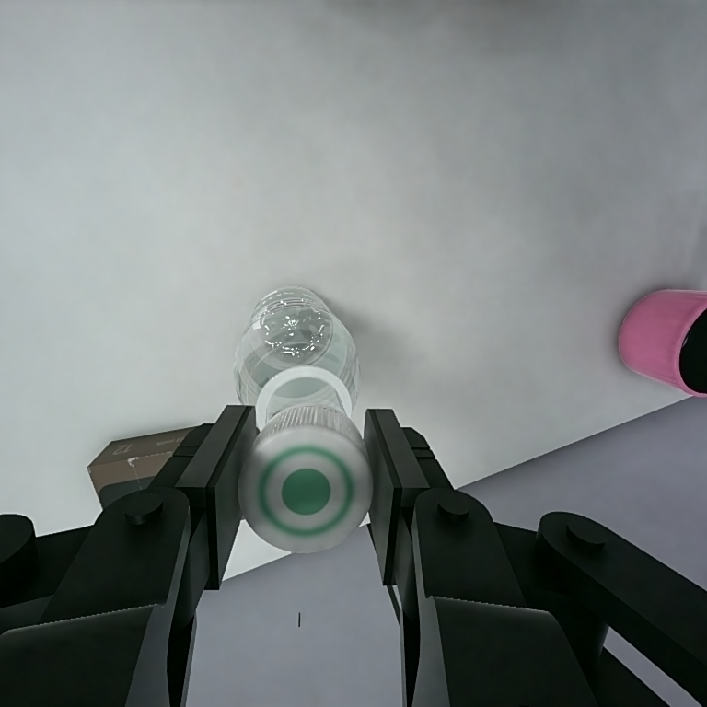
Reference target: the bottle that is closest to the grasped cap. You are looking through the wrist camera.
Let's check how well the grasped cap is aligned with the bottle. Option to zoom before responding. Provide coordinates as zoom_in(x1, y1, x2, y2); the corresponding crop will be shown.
zoom_in(200, 340, 410, 550)
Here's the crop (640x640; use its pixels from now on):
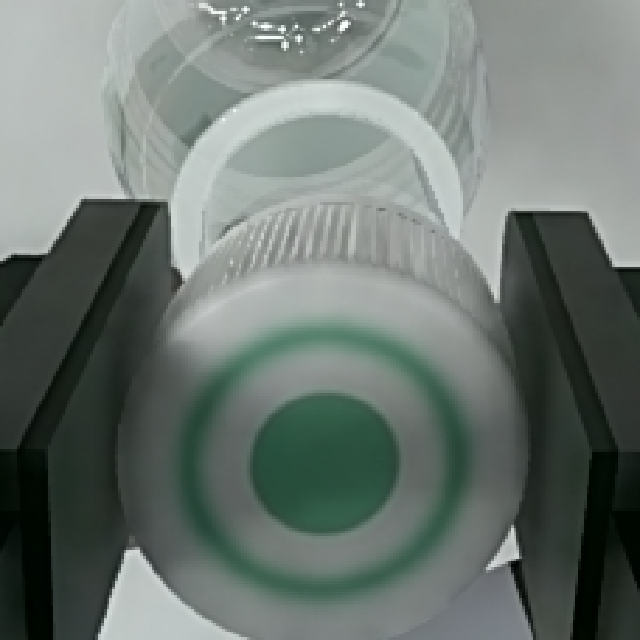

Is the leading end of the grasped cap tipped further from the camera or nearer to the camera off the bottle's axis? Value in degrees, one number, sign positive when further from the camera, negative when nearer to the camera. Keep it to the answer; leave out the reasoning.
10

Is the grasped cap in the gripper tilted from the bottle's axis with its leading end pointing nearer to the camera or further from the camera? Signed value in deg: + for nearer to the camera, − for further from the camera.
-10
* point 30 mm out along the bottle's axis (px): [368, 509]
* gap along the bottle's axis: 7 mm

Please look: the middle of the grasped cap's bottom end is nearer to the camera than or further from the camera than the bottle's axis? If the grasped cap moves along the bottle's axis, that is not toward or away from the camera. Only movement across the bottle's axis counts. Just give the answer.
further

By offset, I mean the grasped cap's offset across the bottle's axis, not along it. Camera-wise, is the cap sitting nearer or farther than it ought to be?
farther

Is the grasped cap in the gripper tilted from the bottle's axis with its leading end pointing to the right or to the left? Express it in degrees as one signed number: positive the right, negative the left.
6

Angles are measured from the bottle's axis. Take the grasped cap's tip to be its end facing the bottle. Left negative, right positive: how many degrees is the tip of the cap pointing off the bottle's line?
6°
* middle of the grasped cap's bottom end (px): [337, 356]
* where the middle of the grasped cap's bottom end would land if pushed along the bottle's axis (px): [331, 317]

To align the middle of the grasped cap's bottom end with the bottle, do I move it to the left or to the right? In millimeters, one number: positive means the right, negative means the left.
0
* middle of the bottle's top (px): [333, 300]
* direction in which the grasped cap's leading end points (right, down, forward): [-0.08, -0.11, 0.99]
